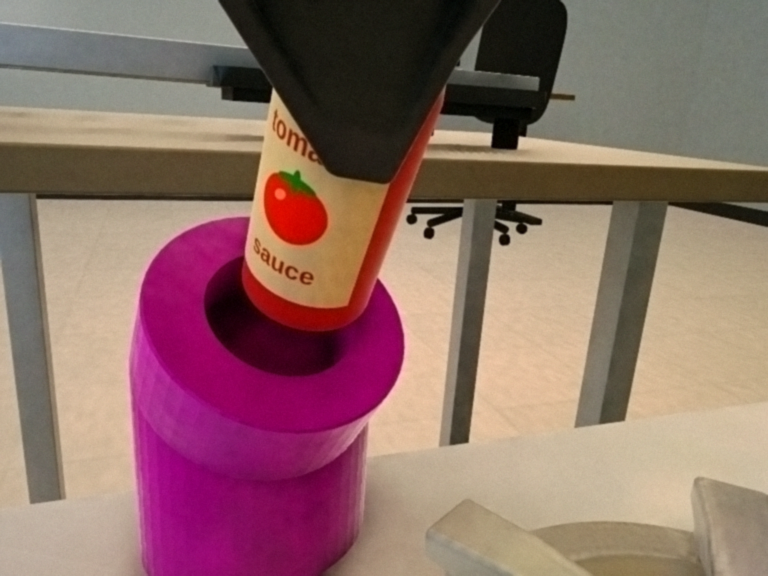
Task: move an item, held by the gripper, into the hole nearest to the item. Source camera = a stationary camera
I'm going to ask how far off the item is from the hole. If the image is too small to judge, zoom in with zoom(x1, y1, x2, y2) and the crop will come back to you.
zoom(120, 130, 420, 430)
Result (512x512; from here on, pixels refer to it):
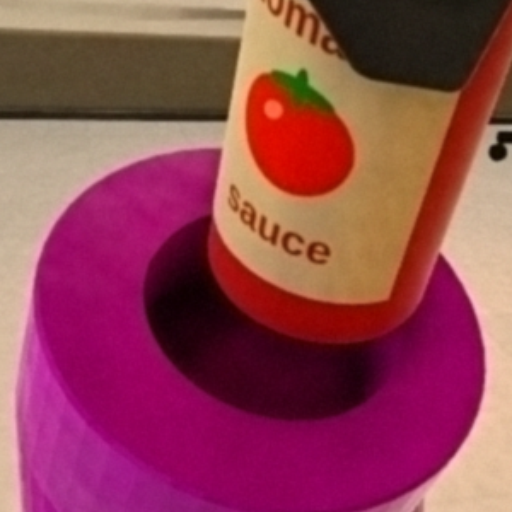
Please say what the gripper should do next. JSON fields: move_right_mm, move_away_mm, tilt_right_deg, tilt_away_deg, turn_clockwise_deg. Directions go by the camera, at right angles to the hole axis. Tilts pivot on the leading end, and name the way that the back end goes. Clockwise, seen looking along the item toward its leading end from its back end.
{"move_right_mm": -2.5, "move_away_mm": -8.0, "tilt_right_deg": 7, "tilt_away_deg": -3, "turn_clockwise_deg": 0}
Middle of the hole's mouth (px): (278, 307)
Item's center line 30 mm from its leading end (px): (364, 95)
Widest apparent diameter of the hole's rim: 266 px
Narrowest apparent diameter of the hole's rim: 199 px
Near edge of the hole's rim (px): (232, 406)
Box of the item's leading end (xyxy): [206, 195, 421, 348]
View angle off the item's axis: 47.2°
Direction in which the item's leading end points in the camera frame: [-0.28, 0.71, 0.65]
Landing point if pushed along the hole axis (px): (312, 277)
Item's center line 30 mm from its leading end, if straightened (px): (389, 112)
